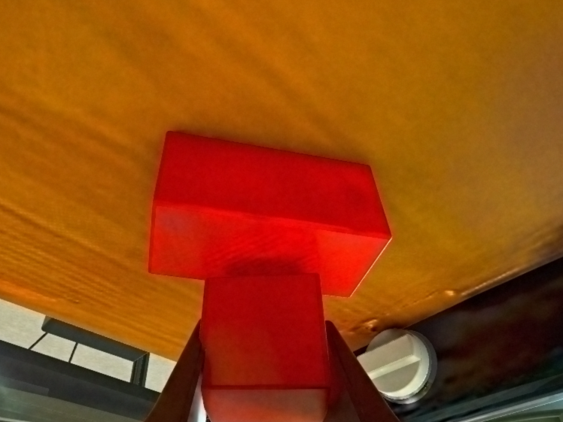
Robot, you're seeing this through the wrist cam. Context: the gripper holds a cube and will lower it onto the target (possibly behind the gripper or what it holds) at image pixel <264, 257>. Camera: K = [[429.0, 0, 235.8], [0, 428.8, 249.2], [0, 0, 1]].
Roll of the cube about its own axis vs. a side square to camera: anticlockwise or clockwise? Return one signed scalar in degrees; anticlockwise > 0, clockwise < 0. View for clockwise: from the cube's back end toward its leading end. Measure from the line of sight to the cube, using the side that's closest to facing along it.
3
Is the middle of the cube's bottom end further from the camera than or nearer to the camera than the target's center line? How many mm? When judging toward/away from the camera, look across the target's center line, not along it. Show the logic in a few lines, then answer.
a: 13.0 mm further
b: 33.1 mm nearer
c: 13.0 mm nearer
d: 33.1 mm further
Leading end at (264, 303), target at (264, 257)
Gap along the axis ≈ 6.0 mm
Pushed straight on, it lands at (263, 285)
Its miss has a component of 28.5 px further from the camera
Scale that way ≈ 2.19 px/mm
Offset = 28.5 / 2.19 = 13.0 mm
=> a
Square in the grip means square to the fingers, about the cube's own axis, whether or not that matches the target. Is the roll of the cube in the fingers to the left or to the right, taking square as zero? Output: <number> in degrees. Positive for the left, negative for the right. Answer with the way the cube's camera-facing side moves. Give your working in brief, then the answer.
Across its leading end, its midline runs from (212, 304) to (318, 301)
Square in the fingers, that would run from (211, 301) to (317, 304)
So it's rolled about 6° to the left
=> 6
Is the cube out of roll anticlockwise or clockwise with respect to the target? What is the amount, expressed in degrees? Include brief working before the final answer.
Across its leading end, its midline runs from (212, 304) to (318, 301)
Matched to the target, that would run from (212, 296) to (315, 309)
So it's rolled about 17° anticlockwise
=> anticlockwise, 17°
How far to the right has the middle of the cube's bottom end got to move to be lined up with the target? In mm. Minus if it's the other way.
0.4
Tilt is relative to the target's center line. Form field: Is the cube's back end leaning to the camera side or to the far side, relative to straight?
The back end leans 3° to the far side.
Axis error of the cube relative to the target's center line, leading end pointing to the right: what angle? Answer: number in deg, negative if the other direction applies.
1
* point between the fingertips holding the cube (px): (260, 325)
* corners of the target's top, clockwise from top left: (151, 201), (395, 237), (350, 300), (146, 275)
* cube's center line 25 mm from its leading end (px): (265, 391)
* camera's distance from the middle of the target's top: 11.5 cm
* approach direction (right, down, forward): [0.01, -0.76, 0.65]
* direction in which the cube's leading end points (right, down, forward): [0.03, -0.79, 0.61]
